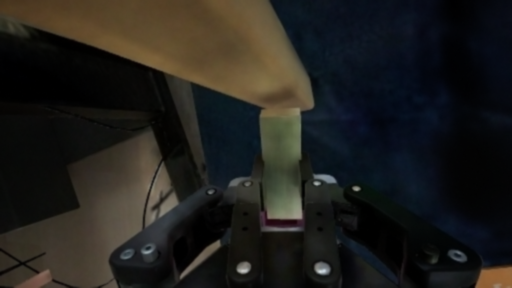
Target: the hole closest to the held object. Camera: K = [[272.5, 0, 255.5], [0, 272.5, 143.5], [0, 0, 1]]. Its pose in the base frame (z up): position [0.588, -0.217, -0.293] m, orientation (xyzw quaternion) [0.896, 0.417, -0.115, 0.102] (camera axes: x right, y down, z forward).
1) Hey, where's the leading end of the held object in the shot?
[284, 212]
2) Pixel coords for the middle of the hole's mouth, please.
[281, 217]
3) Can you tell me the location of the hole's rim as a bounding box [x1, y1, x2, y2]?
[264, 209, 299, 225]
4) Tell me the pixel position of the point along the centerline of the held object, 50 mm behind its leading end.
[281, 149]
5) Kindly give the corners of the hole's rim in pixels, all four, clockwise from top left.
[264, 211], [296, 209], [299, 224], [264, 225]
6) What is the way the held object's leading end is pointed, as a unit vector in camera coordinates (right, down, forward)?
[0.08, 0.91, 0.41]
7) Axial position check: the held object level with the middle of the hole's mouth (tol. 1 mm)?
No
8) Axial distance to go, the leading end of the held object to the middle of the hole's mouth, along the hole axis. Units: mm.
6.9 mm
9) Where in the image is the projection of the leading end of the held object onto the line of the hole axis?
[280, 210]
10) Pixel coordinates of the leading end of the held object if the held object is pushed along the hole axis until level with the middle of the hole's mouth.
[285, 219]
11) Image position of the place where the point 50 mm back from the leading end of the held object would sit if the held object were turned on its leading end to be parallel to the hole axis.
[281, 150]
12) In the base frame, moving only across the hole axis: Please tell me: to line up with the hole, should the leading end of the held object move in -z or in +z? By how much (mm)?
-z, 1.9 mm
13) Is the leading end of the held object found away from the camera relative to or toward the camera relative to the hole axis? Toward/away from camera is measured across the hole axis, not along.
Toward
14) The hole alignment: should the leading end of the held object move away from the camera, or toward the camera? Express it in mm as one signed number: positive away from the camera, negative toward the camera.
2.8
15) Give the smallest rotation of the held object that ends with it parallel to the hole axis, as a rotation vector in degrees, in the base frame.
[0, 0, 0]
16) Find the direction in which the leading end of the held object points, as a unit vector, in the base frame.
[0.70, -0.63, -0.34]
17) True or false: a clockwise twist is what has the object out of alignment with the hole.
True
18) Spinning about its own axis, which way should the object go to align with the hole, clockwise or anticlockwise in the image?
It should go anticlockwise.
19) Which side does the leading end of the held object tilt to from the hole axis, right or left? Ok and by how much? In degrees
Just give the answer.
0°
